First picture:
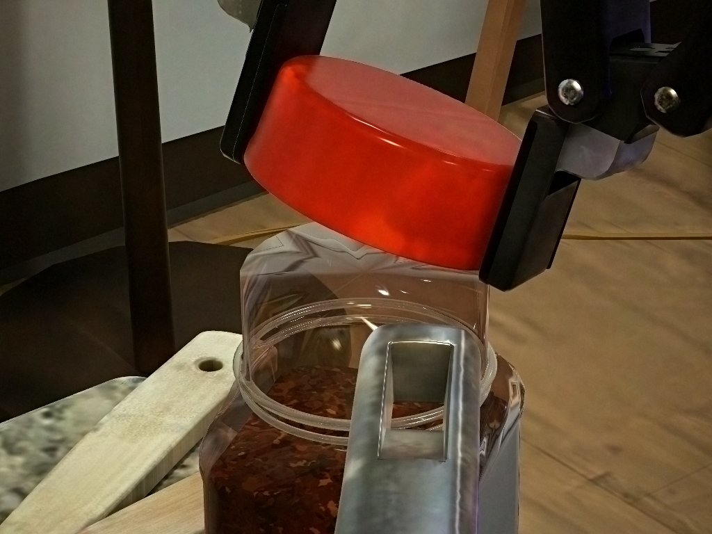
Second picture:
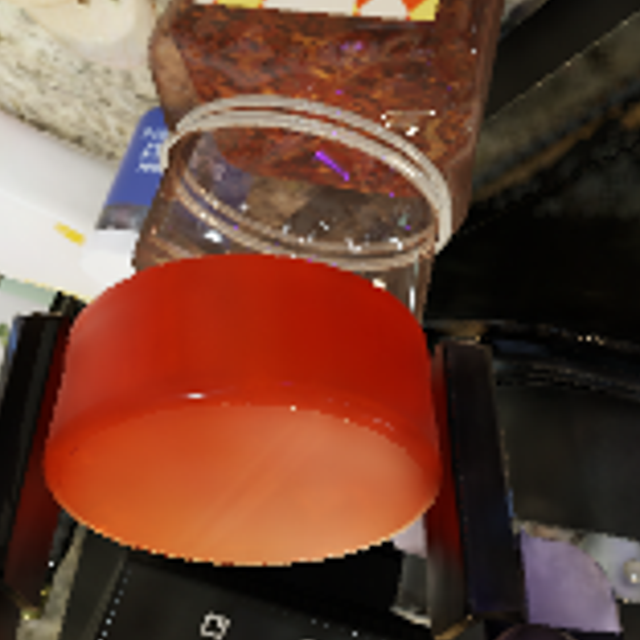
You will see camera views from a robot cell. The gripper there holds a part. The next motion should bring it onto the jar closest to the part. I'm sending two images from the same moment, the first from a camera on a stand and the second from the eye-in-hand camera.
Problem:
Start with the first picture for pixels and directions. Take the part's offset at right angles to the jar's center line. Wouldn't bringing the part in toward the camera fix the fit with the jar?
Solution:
Yes
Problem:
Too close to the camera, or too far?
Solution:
Too far.
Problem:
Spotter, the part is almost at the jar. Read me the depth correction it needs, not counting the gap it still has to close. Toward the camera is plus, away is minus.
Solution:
+4 mm
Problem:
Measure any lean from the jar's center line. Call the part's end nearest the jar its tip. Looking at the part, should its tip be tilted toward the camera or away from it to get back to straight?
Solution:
away
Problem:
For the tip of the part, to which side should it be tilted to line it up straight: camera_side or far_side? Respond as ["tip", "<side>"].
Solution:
["tip", "far_side"]
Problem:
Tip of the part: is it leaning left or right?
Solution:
Left.
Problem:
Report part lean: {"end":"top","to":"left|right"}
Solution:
{"end":"top","to":"right"}
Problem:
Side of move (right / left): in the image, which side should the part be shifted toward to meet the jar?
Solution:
Left
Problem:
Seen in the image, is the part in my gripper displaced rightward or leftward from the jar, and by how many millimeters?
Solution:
Rightward, 2 mm
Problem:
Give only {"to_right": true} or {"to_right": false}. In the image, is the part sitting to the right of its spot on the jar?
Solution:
{"to_right": true}
